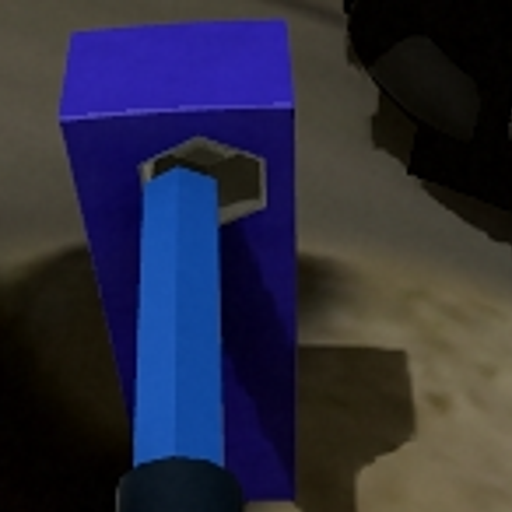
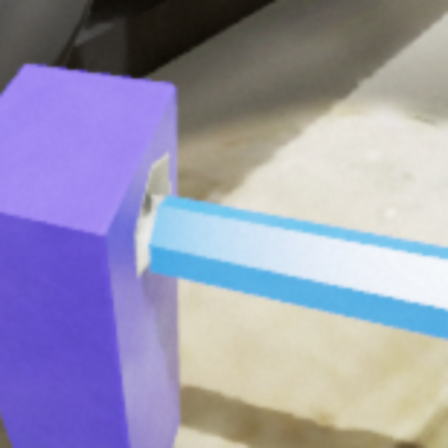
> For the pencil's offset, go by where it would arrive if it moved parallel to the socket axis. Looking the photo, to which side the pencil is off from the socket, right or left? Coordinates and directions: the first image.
Left
